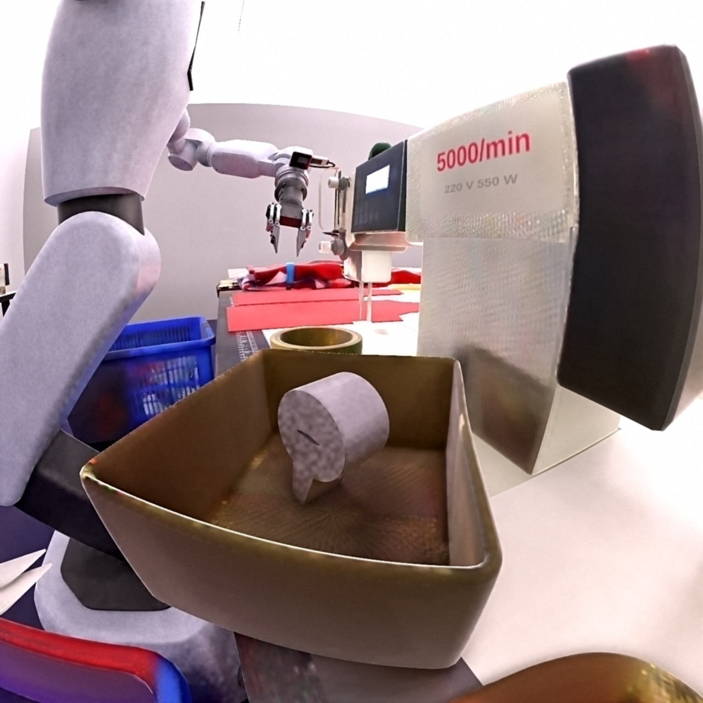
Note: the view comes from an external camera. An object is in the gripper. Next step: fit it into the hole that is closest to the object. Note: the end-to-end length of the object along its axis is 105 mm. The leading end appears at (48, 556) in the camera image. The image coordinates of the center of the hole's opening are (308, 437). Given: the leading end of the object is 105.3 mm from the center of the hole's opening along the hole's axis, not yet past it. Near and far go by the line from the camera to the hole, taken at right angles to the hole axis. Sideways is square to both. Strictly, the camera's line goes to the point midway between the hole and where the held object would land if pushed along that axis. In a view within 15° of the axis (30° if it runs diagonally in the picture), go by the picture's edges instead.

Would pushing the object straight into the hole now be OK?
No. Swing the object's back end 10.3° toward the top of the picture, pivoting on its leading end. Move the object 2 mm toward the top of the picture and 3 mm toward the viewer. Then slide it straight in.
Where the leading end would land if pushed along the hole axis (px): (307, 444)
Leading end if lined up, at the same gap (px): (43, 549)
